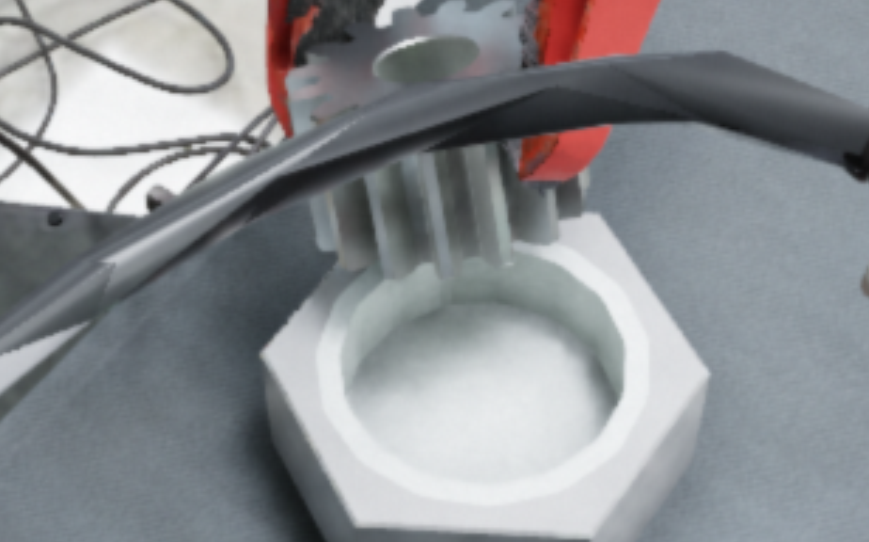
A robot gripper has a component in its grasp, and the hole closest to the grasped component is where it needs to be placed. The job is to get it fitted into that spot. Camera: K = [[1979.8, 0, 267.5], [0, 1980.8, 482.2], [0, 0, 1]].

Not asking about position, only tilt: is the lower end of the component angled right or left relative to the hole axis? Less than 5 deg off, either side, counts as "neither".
right

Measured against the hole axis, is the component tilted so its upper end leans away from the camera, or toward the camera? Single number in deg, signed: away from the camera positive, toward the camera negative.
23

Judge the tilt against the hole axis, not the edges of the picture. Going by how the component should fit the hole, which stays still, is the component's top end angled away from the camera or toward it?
The top end is angled 23 degrees away from the camera.

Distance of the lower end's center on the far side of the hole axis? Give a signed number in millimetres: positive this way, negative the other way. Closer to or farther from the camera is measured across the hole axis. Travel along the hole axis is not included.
20.1

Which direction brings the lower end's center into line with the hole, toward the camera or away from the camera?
toward

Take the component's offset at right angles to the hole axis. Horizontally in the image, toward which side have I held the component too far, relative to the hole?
The left.

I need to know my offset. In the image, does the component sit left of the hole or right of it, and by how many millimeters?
Left of it, 5.2 mm
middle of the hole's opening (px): [482, 361]
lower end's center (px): [451, 210]
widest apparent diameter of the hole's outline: 285 px
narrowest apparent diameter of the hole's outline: 235 px
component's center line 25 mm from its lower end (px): [425, 59]
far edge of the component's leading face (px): [462, 145]
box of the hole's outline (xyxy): [341, 247, 625, 482]
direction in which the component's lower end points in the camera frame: [0.20, 0.80, 0.57]
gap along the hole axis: 11.2 mm
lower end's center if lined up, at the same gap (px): [483, 318]
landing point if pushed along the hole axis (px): [450, 254]
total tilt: 25 deg
